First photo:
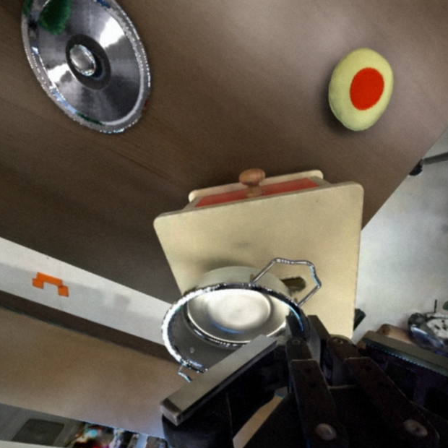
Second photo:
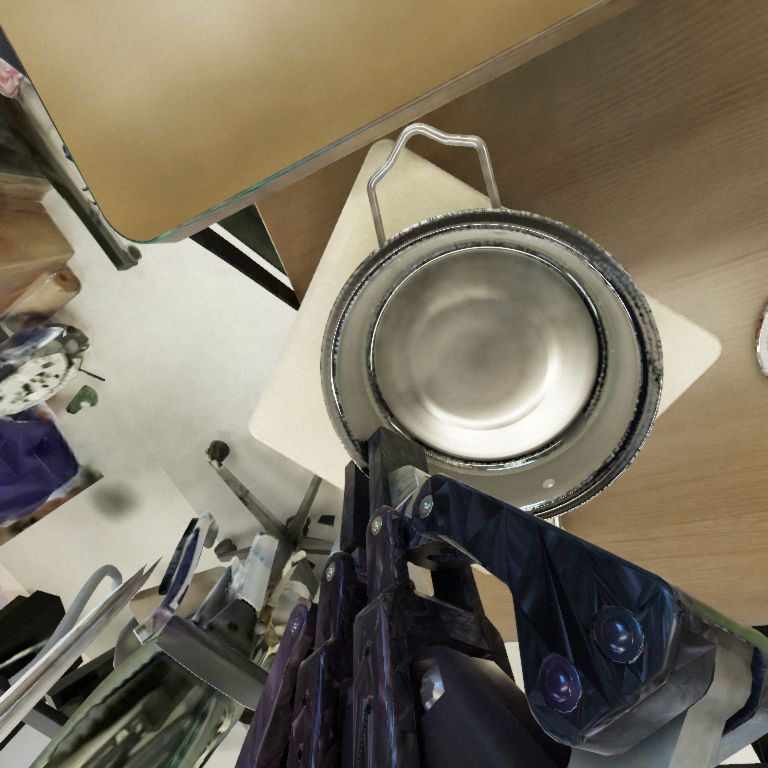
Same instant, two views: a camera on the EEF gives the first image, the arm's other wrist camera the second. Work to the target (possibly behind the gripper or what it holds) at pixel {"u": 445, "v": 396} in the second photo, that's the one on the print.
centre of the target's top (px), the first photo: (269, 291)
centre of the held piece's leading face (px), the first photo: (239, 309)
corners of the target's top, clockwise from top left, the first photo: (148, 219), (365, 182), (353, 340), (208, 360)
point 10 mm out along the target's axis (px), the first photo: (270, 298)
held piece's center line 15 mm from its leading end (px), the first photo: (238, 324)
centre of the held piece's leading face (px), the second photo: (477, 362)
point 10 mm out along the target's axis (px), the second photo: (443, 406)
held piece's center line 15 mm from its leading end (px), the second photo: (474, 374)
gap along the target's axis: 18 mm
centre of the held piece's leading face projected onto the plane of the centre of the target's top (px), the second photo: (477, 348)
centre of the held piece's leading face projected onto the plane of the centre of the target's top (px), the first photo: (240, 296)
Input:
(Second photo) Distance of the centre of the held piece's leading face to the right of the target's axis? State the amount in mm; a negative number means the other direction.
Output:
11
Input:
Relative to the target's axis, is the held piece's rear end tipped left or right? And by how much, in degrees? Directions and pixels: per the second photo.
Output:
4° left
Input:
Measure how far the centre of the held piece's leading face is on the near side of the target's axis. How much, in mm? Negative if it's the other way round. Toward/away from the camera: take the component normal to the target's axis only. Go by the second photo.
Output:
23
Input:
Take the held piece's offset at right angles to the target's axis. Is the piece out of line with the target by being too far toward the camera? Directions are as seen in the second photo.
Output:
Yes
